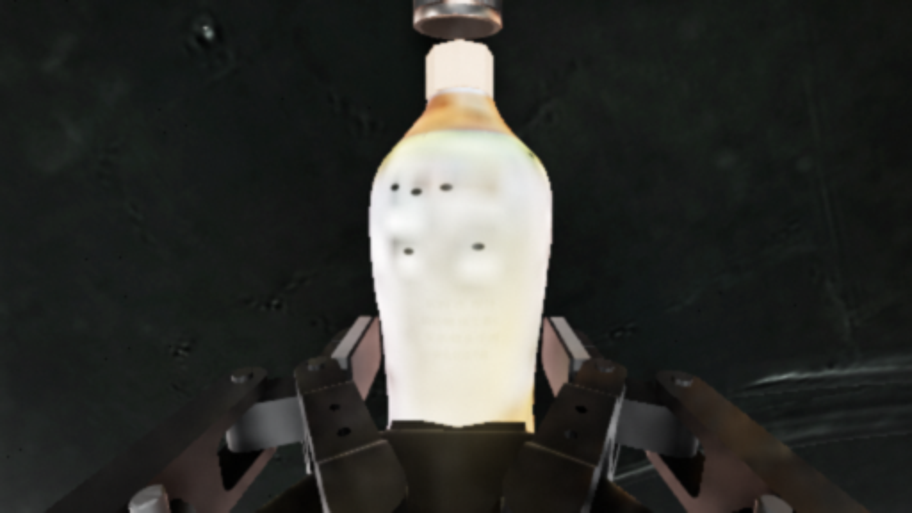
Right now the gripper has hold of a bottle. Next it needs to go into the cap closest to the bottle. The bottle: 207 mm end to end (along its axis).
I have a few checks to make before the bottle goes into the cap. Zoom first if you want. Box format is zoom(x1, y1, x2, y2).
zoom(320, 0, 620, 300)
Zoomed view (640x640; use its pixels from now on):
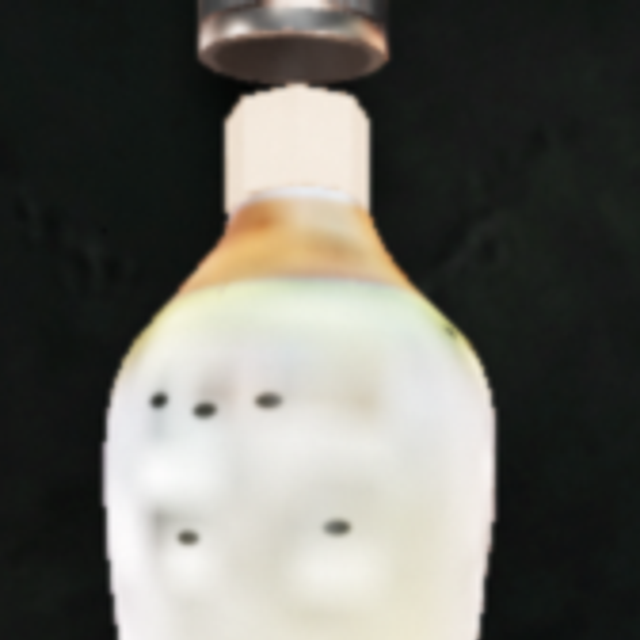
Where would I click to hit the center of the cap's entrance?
(292, 59)
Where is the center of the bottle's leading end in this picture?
(297, 121)
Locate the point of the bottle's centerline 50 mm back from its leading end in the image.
(298, 408)
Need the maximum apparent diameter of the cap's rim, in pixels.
158 px
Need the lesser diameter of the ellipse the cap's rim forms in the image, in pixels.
44 px
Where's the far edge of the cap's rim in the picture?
(292, 79)
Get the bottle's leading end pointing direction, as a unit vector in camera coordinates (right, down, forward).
[0.00, -1.00, -0.06]
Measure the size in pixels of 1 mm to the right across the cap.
6.0
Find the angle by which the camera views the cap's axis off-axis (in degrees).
76°
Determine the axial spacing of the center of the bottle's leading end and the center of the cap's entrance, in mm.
8.4 mm
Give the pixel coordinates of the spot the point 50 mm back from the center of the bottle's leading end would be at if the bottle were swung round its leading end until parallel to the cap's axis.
(292, 407)
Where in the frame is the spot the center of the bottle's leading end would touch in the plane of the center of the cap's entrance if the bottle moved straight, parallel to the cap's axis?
(298, 67)
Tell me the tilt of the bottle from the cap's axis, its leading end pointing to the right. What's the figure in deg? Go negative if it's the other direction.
-1
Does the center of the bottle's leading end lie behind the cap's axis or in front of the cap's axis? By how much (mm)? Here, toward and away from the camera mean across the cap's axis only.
Unclear from this view: probably between 3.0 mm in front and 7.0 mm behind. A closer look or another angle would help.
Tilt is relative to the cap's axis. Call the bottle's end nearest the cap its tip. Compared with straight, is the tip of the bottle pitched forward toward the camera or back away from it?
The tip is pitched back away from the camera.
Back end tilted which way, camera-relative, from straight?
Toward the camera.
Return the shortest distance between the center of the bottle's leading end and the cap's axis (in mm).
5.0 mm
